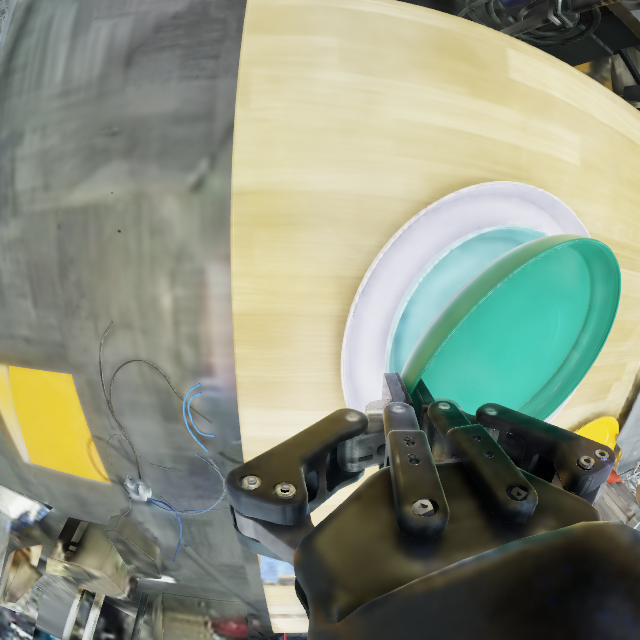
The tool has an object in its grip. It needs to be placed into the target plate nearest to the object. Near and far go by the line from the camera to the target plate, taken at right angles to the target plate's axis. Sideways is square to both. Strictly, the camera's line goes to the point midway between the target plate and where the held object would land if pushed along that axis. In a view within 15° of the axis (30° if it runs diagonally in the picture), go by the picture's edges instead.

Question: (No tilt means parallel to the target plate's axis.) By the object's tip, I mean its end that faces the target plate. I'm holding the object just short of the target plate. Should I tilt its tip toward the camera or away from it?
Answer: Away from the camera.

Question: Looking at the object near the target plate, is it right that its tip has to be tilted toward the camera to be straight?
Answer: No

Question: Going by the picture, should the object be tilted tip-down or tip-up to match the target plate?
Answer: tip-down

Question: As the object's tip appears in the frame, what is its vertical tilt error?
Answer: Tip tilted up

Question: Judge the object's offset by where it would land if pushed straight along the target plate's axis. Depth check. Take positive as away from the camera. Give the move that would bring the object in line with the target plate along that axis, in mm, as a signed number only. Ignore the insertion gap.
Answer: +19

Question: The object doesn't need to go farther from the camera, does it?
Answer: Yes, it does.

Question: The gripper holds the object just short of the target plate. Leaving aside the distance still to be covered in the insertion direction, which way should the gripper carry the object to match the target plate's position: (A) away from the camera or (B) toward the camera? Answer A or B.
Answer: A
